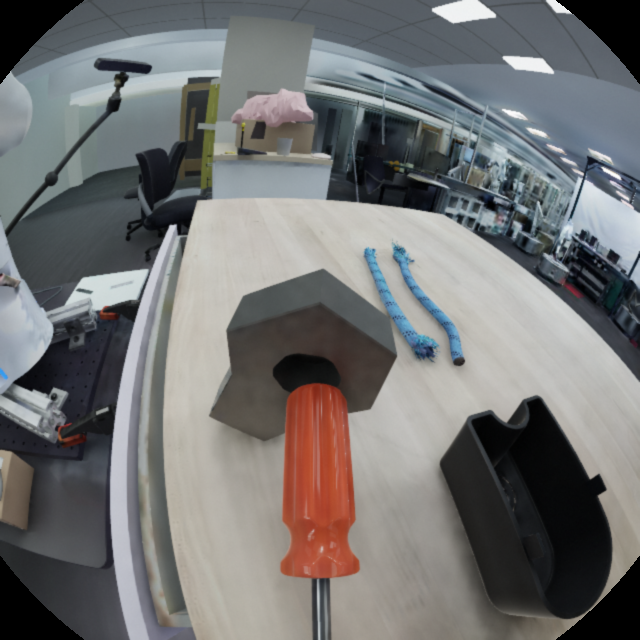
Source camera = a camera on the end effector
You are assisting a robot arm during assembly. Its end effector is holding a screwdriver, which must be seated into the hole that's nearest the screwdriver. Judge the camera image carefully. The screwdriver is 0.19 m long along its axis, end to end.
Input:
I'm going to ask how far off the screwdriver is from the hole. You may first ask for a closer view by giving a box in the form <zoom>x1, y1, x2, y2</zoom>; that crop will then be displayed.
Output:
<zoom>90, 250, 480, 640</zoom>
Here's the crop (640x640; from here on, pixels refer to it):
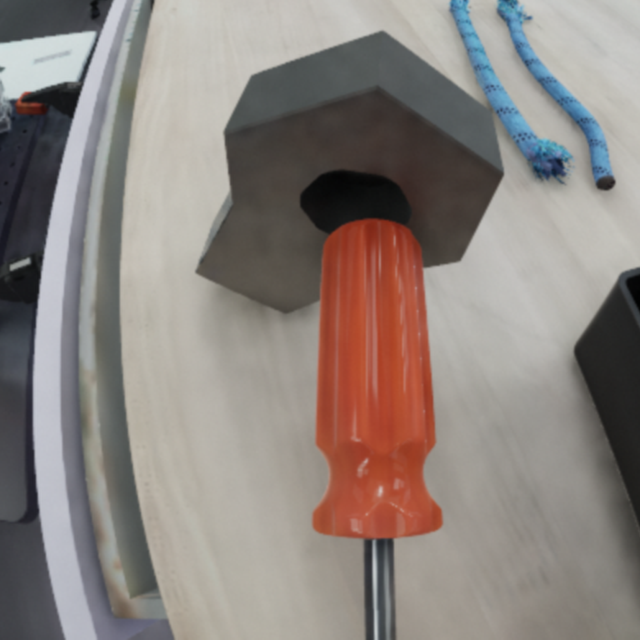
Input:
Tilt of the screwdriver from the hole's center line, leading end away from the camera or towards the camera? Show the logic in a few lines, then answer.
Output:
If it were straight, the screwdriver would be seen about 54° from end-on
It's seen about 59° from end-on
Its tail end leans 59 - 54 = 5° away from the camera, so its leading end points towards the camera
Answer: Towards
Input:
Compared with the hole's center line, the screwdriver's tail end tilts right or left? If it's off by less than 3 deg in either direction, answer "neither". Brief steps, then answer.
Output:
Leading end at [371, 238]
50 mm back along its center line: [374, 400]
If it were straight, that would be at [358, 396]
The difference has a component of 17.4 px right
At about 4.03 px/mm, that's 17.4 / 4.03 = 4.3 mm
Its tail end leans asin(4.3 / 50) = 5° that way, so its leading end points left
Answer: Right
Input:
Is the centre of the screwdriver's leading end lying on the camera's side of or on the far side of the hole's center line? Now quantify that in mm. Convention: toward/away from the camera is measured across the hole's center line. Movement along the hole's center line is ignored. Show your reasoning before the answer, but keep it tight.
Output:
Leading end at [371, 238], hole at [355, 208]
Gap along the axis ≈ 4.1 mm
Pushed straight in, it lands at [372, 227]
Its miss has a component of 17.3 px away from the camera
Scale that way ≈ 2.0 px/mm
Offset = 17.3 / 2.0 = 8.6 mm
Answer: 8.6 mm to the far side
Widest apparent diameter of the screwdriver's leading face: 85 px
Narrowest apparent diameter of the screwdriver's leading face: 43 px
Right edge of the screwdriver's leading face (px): [413, 239]
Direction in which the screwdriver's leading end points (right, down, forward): [-0.02, -0.68, 0.73]
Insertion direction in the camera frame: [0.06, -0.62, 0.78]
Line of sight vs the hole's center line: 51 deg
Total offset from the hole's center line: 10.4 mm
